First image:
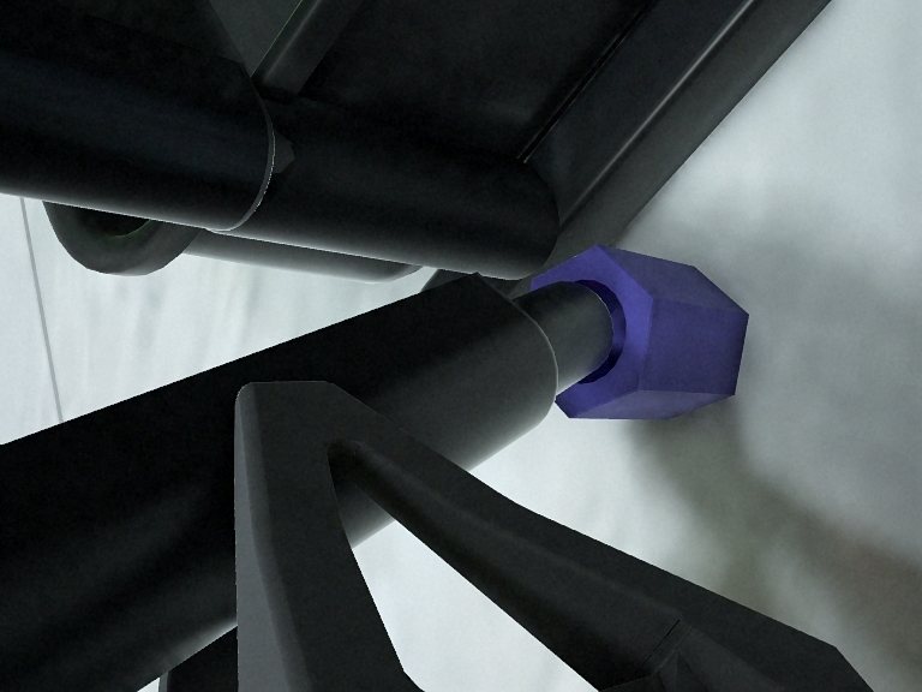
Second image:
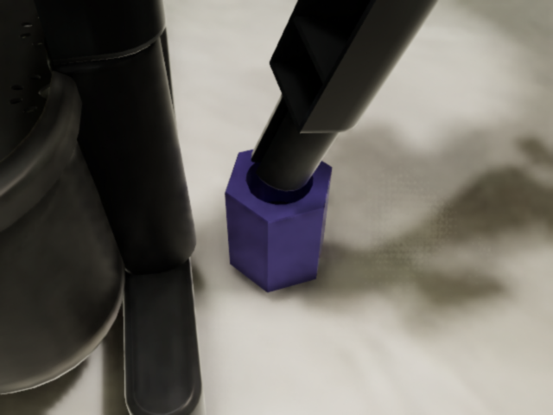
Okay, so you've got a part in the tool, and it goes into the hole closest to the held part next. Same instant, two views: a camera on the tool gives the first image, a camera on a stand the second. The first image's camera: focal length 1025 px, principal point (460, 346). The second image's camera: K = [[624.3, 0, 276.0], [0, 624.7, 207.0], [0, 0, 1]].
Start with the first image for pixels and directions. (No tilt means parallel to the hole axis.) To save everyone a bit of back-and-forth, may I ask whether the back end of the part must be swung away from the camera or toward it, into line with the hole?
Away

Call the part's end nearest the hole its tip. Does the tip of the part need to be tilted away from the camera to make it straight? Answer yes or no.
no

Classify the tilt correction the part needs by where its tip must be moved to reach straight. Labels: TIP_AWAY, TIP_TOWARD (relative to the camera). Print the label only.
TIP_TOWARD

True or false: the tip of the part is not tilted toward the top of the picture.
False
